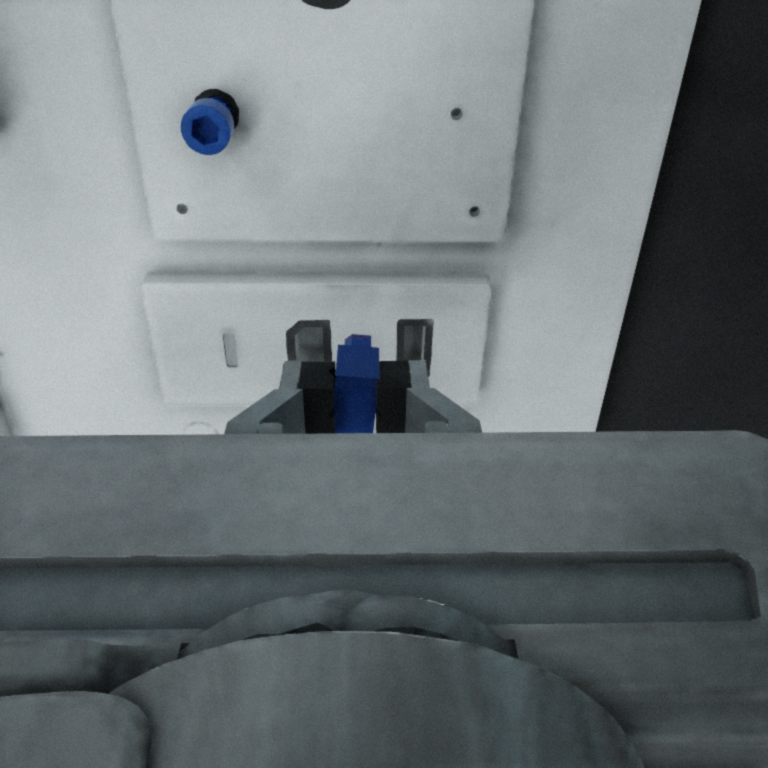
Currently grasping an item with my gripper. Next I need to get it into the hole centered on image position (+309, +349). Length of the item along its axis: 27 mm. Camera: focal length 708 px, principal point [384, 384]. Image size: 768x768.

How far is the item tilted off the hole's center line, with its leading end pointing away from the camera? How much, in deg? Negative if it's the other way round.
1
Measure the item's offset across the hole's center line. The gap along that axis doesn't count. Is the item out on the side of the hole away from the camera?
No
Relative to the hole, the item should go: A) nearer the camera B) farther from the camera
B
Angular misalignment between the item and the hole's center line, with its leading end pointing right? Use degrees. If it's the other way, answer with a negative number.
0
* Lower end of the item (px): [356, 357]
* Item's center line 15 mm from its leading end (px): [355, 384]
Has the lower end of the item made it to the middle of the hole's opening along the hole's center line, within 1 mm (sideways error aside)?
No
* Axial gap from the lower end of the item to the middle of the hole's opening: 25 mm
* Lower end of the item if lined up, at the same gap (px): [304, 392]
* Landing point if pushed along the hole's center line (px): [356, 317]
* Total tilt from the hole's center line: 1 degree
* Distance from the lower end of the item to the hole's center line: 21 mm
